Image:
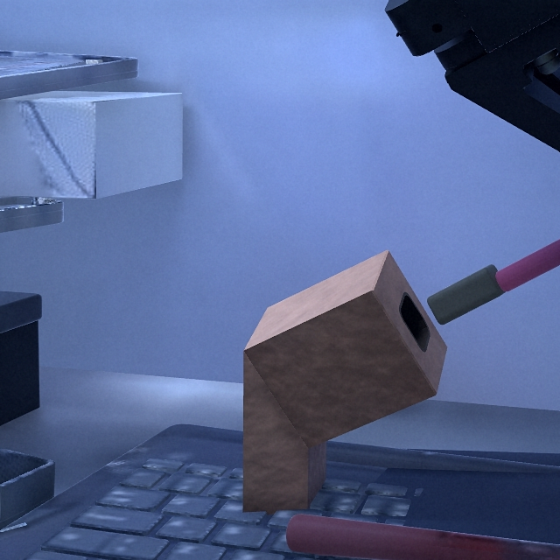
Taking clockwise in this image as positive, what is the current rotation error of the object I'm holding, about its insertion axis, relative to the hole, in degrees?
+18°
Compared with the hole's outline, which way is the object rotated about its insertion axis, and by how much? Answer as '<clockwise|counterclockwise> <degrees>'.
clockwise 18
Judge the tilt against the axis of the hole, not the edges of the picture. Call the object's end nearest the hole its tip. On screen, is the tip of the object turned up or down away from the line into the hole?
down
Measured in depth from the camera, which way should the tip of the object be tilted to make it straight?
Toward the camera
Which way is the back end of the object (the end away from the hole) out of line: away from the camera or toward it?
Toward it
